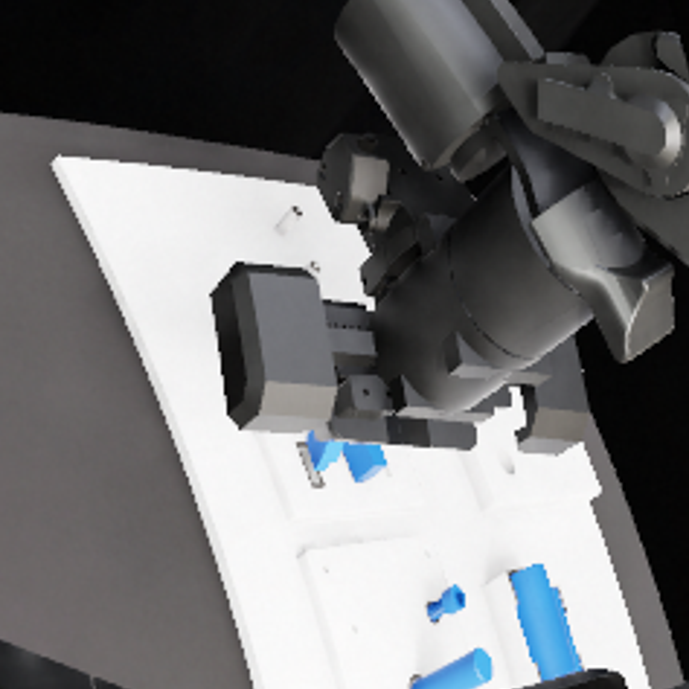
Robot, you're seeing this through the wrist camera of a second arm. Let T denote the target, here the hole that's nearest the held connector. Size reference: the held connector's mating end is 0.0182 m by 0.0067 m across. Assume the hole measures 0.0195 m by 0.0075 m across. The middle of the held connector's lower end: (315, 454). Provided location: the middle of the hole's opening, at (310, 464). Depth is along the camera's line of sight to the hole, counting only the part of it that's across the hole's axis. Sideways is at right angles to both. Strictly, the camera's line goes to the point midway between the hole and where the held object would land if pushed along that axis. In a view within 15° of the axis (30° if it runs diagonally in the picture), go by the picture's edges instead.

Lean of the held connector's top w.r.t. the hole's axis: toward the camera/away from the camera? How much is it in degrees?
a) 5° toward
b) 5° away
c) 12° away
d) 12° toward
d
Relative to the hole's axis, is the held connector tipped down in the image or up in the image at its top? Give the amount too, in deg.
Up, 10°
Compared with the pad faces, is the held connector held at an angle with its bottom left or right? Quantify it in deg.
Hard to tell from this view: probably between 23° left and 15° right. I'd look again from closer, or from another side.
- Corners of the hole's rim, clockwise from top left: (298, 446), (307, 445), (322, 483), (313, 483)
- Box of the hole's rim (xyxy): [298, 445, 322, 483]
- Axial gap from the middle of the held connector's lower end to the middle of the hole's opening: 5.2 mm
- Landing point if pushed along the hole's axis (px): (308, 459)
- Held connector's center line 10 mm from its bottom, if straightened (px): (327, 443)
